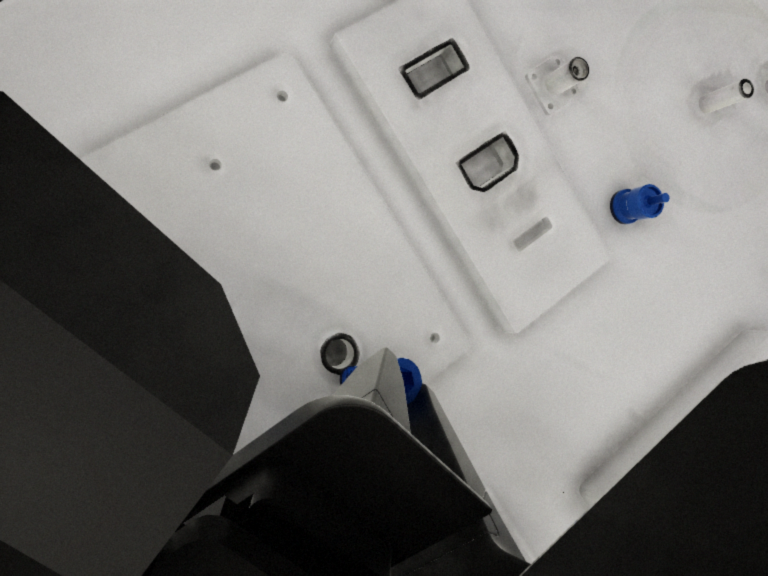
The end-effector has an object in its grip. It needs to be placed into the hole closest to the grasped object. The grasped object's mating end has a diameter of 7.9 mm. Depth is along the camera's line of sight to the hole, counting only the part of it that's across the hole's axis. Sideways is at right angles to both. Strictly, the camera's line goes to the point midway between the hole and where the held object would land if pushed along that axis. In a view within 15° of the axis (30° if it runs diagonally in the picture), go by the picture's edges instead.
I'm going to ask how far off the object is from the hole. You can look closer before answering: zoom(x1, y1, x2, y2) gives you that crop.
zoom(290, 310, 400, 420)
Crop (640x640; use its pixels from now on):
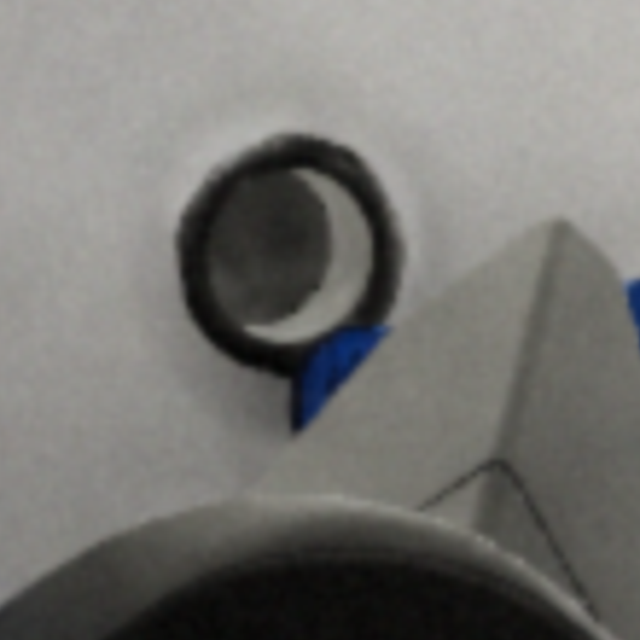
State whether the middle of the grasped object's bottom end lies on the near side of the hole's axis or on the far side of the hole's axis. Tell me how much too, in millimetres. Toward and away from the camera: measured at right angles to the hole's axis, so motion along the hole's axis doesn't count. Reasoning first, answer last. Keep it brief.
Leading end at (352, 403), hole at (291, 255)
Gap along the axis ≈ 4.6 mm
Pushed straight in, it lands at (329, 393)
Its miss has a component of 83.2 px to the far side
Scale that way ≈ 18.01 px/mm
Offset = 83.2 / 18.01 = 4.6 mm
So: Far side, 4.6 mm
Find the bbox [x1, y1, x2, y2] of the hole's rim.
[207, 169, 374, 342]
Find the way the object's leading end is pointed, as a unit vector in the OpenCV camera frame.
[-0.55, 0.11, 0.83]
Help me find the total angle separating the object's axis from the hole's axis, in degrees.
15 degrees
